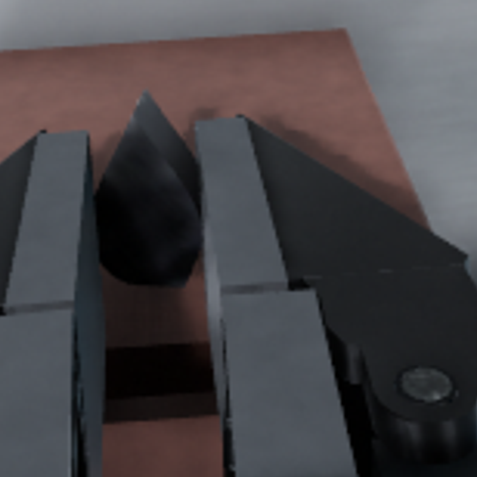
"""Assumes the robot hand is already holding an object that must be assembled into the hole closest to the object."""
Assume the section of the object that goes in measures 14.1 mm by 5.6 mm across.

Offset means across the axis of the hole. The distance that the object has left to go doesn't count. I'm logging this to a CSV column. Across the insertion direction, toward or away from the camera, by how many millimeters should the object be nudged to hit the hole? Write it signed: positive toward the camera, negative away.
9.2

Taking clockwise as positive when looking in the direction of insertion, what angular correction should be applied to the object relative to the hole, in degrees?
-16°

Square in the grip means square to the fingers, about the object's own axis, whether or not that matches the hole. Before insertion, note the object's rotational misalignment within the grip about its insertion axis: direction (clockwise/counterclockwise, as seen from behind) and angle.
Clockwise, 17°

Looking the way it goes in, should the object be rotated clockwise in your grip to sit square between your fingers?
No

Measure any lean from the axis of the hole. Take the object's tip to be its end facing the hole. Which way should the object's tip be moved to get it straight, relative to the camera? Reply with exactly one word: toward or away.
toward

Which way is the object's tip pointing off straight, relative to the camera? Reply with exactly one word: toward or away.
away
